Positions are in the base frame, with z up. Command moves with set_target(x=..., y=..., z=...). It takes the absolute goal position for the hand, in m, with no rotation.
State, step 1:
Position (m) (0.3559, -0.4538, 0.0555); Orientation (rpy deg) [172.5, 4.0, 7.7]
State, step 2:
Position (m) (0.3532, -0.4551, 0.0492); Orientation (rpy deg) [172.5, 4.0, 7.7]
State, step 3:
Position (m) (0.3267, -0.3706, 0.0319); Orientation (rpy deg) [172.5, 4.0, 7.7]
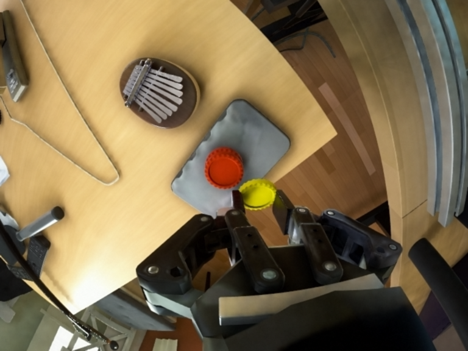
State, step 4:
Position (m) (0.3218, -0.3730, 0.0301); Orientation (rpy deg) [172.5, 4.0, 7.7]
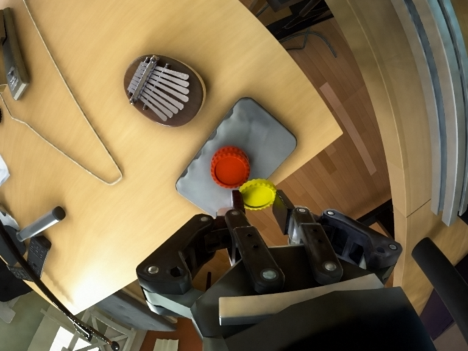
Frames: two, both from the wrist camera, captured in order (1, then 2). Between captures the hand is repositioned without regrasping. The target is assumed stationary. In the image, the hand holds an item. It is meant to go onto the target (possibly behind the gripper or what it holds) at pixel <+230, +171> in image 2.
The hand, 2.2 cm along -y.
set_target(x=0.3218, y=-0.3950, z=0.0301)
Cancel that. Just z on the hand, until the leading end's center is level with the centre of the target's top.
set_target(x=0.3218, y=-0.3730, z=0.0237)
